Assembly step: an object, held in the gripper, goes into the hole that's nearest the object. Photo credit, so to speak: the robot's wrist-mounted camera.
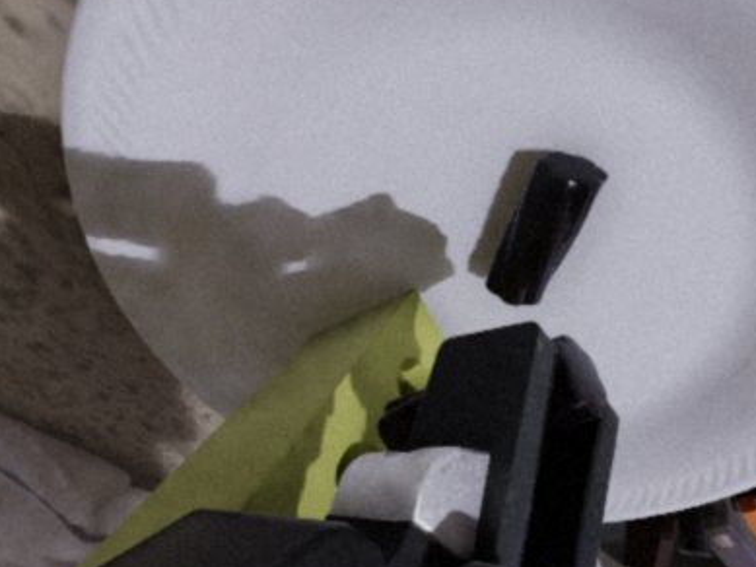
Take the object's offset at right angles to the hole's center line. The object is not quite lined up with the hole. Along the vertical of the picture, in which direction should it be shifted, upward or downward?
Downward

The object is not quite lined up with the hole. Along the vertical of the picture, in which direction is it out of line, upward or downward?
Upward

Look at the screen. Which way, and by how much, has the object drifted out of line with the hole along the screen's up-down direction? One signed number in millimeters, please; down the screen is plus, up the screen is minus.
-7.3 mm

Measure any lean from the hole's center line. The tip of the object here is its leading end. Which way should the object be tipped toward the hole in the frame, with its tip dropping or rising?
rising

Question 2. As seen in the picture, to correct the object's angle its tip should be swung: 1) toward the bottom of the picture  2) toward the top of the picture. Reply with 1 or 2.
2

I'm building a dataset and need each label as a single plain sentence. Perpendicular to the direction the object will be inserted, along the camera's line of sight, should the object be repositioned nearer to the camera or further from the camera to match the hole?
It should be repositioned nearer to the camera.
